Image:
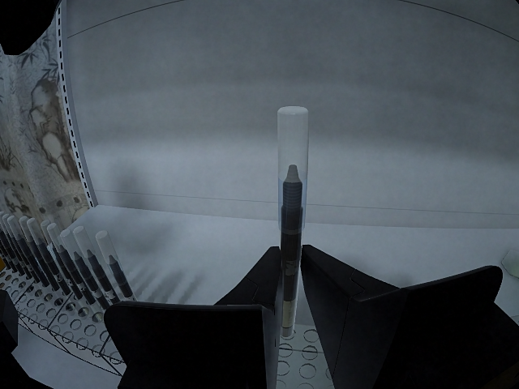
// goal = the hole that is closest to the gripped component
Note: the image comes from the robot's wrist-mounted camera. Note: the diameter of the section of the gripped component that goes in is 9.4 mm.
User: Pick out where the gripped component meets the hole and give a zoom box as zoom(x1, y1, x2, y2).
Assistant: zoom(230, 279, 340, 389)
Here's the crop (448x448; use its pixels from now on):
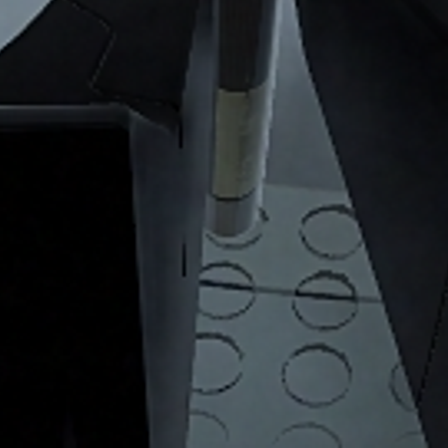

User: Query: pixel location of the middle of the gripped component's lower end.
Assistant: (227, 214)

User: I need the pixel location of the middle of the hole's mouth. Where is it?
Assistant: (222, 288)

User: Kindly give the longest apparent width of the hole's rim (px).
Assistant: 64

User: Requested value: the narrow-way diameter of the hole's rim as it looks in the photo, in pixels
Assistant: 54

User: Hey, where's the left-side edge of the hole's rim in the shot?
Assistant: (189, 286)

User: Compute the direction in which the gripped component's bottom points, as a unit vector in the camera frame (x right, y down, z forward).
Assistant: [0.05, 0.85, 0.52]

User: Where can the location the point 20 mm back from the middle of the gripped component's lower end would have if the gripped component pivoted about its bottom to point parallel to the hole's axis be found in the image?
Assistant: (233, 142)

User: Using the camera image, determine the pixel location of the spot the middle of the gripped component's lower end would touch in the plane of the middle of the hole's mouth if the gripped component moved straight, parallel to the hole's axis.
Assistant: (219, 307)

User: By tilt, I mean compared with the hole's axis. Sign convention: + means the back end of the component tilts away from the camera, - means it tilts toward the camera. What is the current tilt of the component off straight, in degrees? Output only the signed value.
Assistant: -3.8

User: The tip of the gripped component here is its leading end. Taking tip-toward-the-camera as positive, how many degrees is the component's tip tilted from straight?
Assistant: -3.8 degrees

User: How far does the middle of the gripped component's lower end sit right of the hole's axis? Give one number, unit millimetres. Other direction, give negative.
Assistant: -0.1

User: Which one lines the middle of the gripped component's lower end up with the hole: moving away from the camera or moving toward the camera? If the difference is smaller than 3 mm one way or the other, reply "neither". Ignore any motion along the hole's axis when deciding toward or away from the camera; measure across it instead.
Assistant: Away

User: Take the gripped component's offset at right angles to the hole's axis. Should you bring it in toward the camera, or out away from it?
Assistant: Out away from it

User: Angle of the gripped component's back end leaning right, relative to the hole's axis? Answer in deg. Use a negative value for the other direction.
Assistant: -0.2

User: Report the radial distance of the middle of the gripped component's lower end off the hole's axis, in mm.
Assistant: 4.1
